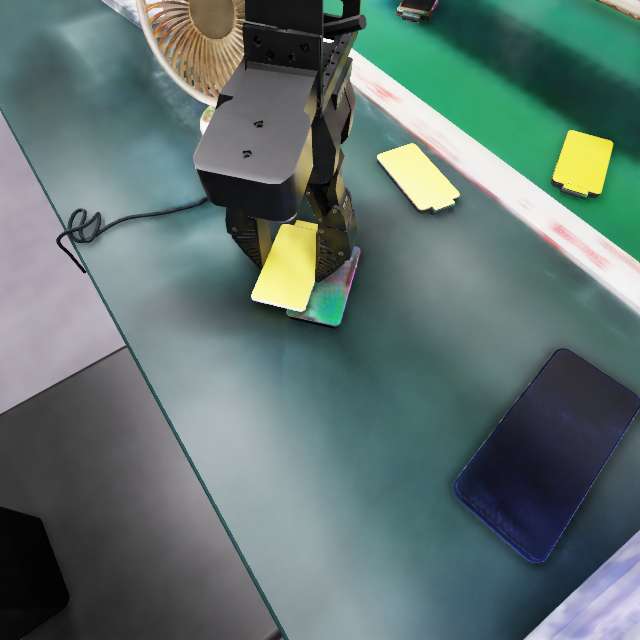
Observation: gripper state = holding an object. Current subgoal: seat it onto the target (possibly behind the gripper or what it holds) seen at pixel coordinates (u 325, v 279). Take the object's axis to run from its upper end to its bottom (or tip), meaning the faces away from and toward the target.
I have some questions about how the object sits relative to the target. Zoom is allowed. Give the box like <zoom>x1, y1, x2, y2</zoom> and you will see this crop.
<zoom>210, 170, 410, 370</zoom>
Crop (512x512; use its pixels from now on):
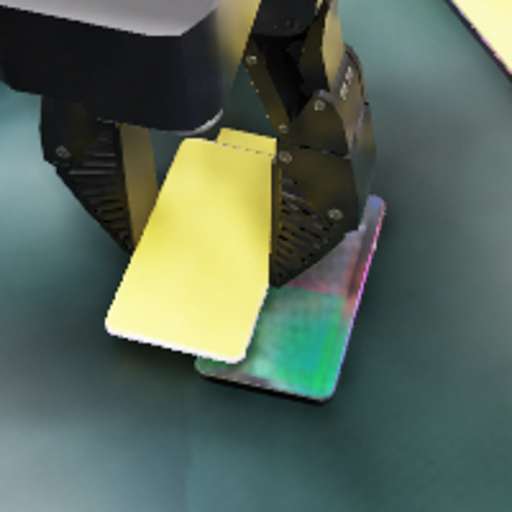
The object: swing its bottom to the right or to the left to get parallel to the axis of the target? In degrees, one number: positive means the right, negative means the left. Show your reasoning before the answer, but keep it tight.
Bottom at [211, 244]
10 mm back along its center line: [210, 227]
If it were straight, that would be at [209, 227]
The difference has a component of 0.8 px to the right
At about 2.78 px/mm, that's 0.8 / 2.78 = 0.3 mm
Its upper end leans asin(0.3 / 10) = 2° that way, so its bottom points to the left
=> 2
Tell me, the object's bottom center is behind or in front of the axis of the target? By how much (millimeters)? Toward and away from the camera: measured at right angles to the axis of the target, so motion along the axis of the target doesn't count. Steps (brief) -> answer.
Bottom at [211, 244], target at [294, 279]
Gap along the axis ≈ 5.8 mm
Pushed straight on, it lands at [211, 254]
Its miss has a component of 28.4 px away from the viewer
Scale that way ≈ 2.17 px/mm
Offset = 28.4 / 2.17 = 13.1 mm
=> 13.1 mm behind
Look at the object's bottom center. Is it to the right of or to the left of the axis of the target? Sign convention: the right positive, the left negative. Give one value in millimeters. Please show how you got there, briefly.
Bottom at [211, 244], target at [294, 279]
Gap along the axis ≈ 5.8 mm
Pushed straight on, it lands at [211, 254]
Its miss has a component of 81.6 px to the left
Scale that way ≈ 2.71 px/mm
Offset = 81.6 / 2.71 = 30.1 mm
=> -30.1
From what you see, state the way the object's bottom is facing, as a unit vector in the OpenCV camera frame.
[-0.03, 0.52, 0.85]
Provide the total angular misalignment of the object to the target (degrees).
2
